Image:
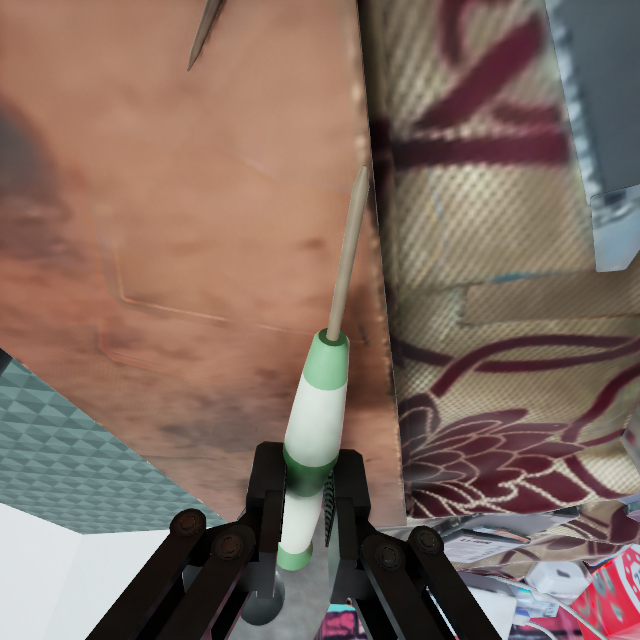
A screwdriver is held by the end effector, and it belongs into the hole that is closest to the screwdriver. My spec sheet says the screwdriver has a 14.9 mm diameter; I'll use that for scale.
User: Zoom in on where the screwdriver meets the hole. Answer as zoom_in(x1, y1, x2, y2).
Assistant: zoom_in(200, 440, 400, 640)
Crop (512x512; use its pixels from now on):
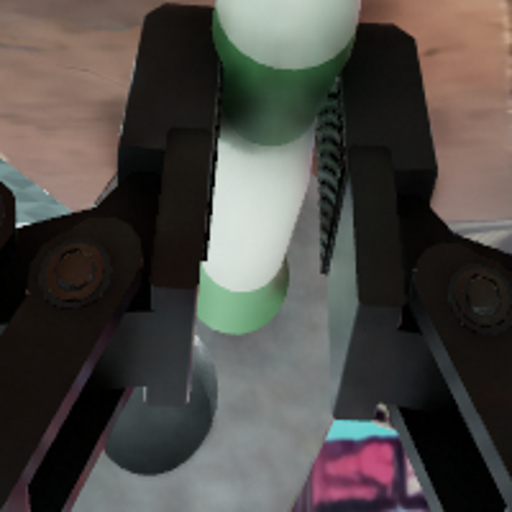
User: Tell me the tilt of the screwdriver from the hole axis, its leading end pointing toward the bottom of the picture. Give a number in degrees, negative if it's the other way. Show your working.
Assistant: Leading end at [235, 279]
50 mm back along its center line: [270, 97]
If it were straight, that would be at [256, 167]
The difference has a component of 72.6 px toward the top of the picture
At about 9.65 px/mm, that's 72.6 / 9.65 = 7.5 mm
Its rear end leans asin(7.5 / 50) = 9° that way, so its leading end points toward the bottom of the picture
Answer: 9
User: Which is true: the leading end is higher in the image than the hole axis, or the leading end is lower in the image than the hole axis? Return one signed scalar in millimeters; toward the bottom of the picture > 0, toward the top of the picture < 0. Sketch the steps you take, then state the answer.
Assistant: Leading end at [235, 279], hole at [154, 395]
Gap along the axis ≈ 21.7 mm
Pushed straight in, it lands at [229, 311]
Its miss has a component of 84.6 px toward the top of the picture
Scale that way ≈ 7.74 px/mm
Offset = 84.6 / 7.74 = 10.9 mm
Answer: -10.9
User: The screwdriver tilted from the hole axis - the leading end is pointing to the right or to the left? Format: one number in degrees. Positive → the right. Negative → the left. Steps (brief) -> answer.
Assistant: Leading end at [235, 279]
50 mm back along its center line: [270, 97]
If it were straight, that would be at [256, 167]
The difference has a component of 11.7 px to the right
At about 9.27 px/mm, that's 11.7 / 9.27 = 1.3 mm
Its rear end leans asin(1.3 / 50) = 1° that way, so its leading end points to the left
Answer: -1
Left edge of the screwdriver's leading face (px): [183, 277]
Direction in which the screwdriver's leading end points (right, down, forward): [-0.12, 0.77, 0.62]
